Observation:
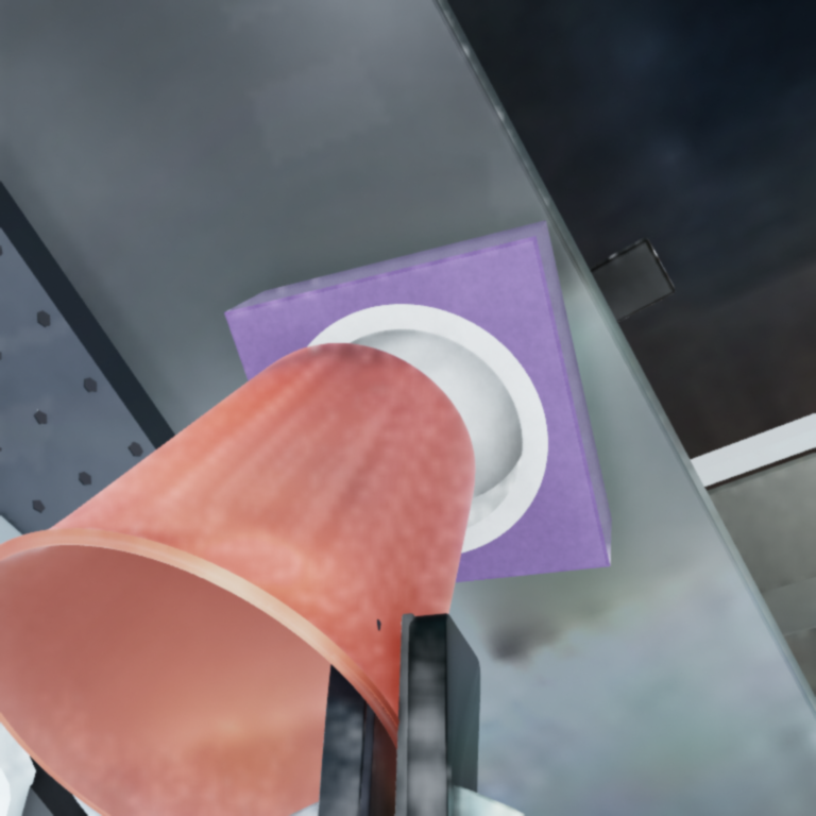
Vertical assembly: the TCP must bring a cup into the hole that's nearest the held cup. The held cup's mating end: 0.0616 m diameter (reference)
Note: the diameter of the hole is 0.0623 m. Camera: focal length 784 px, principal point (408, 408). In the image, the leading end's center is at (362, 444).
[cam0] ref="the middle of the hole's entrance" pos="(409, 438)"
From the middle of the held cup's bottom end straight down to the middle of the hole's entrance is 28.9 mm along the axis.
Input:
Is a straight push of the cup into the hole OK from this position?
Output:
Not yet. Swing the cup's tail end 4° to the right and 10° toward the top of the picture, pivoting on its leading end. Shift the cup 0.45 cm to the right and 0.99 cm toward the bottom of the picture. Then slide it straight in.
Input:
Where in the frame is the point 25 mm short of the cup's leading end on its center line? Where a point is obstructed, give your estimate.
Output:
(322, 508)
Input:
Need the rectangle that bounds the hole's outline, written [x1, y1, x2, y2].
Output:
[304, 329, 522, 536]
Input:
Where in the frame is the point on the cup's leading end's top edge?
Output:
(351, 340)
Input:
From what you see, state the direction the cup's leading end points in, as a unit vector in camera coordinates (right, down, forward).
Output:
[0.30, -0.51, 0.80]
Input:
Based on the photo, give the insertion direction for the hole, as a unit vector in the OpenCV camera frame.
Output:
[0.25, -0.35, 0.90]
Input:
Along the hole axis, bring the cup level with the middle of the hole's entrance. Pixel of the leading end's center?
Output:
(394, 403)
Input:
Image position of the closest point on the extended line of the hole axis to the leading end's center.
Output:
(380, 483)
